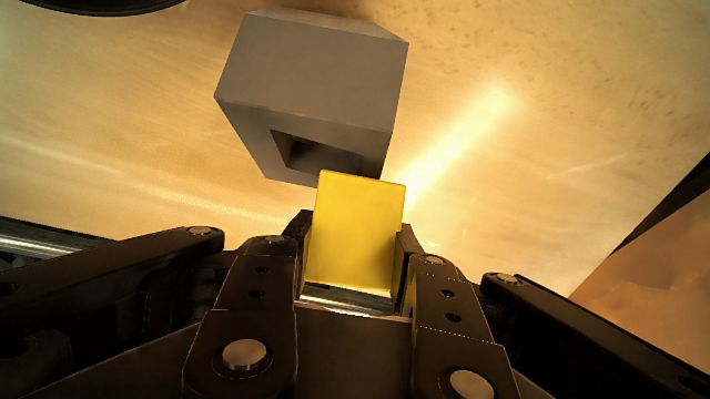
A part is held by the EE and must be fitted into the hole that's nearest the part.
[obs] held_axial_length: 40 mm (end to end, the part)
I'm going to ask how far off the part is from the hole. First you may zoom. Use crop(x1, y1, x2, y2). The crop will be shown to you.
crop(210, 20, 550, 360)
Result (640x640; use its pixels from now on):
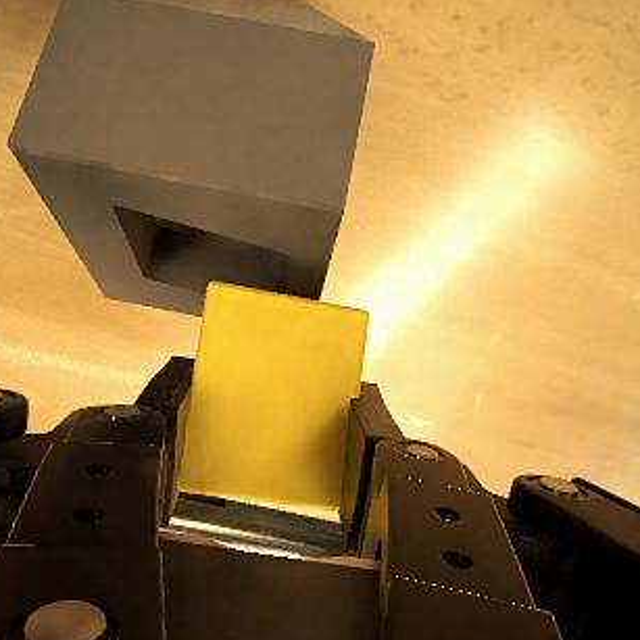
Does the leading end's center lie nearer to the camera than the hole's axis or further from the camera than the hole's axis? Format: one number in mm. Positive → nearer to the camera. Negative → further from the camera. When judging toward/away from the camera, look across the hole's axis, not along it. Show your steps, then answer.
Leading end at [289, 310], hole at [209, 267]
Gap along the axis ≈ 4.6 mm
Pushed straight in, it lands at [293, 291]
Its miss has a component of 4.8 px further from the camera
Scale that way ≈ 1.72 px/mm
Offset = 4.8 / 1.72 = 2.8 mm
Final answer: -2.8
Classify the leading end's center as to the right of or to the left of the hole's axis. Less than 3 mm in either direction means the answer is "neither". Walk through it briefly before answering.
Leading end at [289, 310], hole at [209, 267]
Gap along the axis ≈ 4.6 mm
Pushed straight in, it lands at [293, 291]
Its miss has a component of 86.7 px to the right
Scale that way ≈ 4.57 px/mm
Offset = 86.7 / 4.57 = 19.0 mm
Final answer: right
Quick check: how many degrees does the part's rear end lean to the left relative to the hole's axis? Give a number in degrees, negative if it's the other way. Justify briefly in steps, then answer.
Leading end at [289, 310]
30 mm back along its center line: [269, 447]
If it were straight, that would be at [261, 444]
The difference has a component of 9.5 px to the right
At about 4.76 px/mm, that's 9.5 / 4.76 = 2.0 mm
Its rear end leans asin(2.0 / 30) = 4° that way, so its leading end points to the left
Final answer: -4
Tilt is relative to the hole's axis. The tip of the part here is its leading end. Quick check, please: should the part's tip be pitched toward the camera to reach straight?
No
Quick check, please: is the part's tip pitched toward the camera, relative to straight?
Yes
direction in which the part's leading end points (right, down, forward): [0.15, -0.98, 0.15]
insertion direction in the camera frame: [0.20, -0.93, 0.30]
